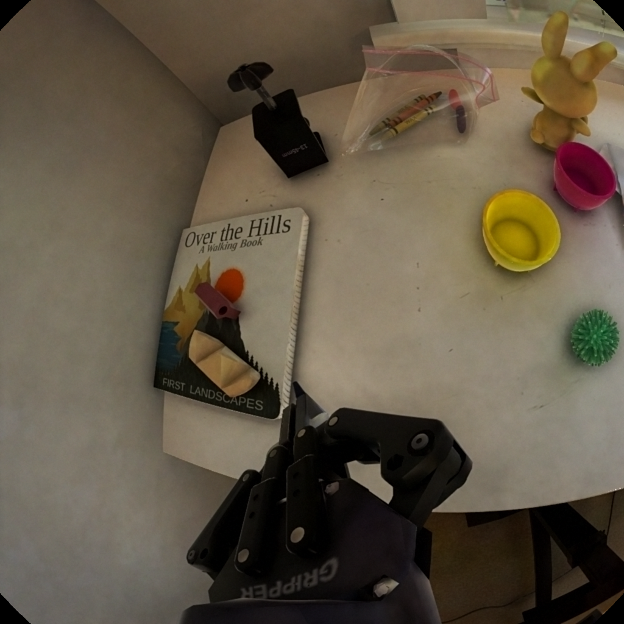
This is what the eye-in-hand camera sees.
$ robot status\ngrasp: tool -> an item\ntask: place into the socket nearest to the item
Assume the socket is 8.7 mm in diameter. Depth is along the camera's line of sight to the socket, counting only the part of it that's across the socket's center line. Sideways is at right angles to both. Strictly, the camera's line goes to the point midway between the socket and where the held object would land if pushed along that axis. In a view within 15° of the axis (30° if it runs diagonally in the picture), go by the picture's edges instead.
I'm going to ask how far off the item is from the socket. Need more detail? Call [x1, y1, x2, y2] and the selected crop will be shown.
[210, 280, 340, 410]
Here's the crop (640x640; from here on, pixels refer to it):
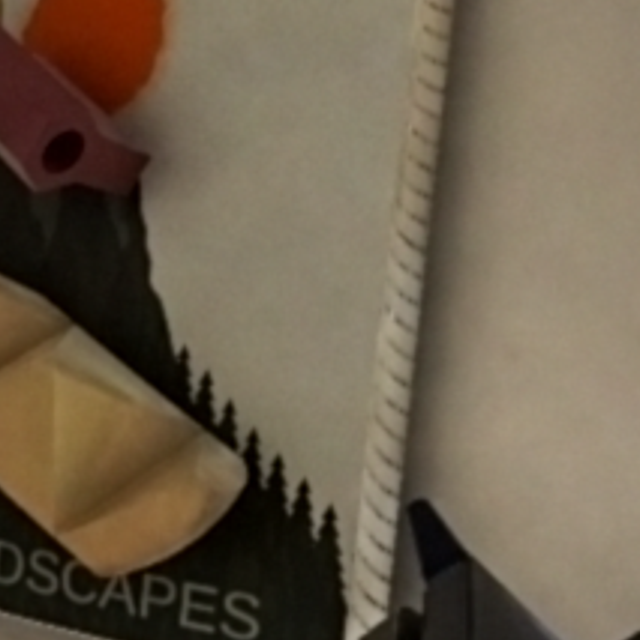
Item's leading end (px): (416, 504)
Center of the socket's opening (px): (63, 152)
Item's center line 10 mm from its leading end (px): (444, 562)
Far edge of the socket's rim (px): (75, 163)
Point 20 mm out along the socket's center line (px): (132, 219)
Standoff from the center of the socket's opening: 87 mm
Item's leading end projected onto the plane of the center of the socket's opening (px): (54, 160)
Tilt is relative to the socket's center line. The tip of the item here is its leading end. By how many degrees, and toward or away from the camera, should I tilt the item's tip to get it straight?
12 degrees, toward the camera.
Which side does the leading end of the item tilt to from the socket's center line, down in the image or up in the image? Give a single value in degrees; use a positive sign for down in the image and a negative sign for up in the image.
-19
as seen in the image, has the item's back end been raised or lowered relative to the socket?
it's been lowered.
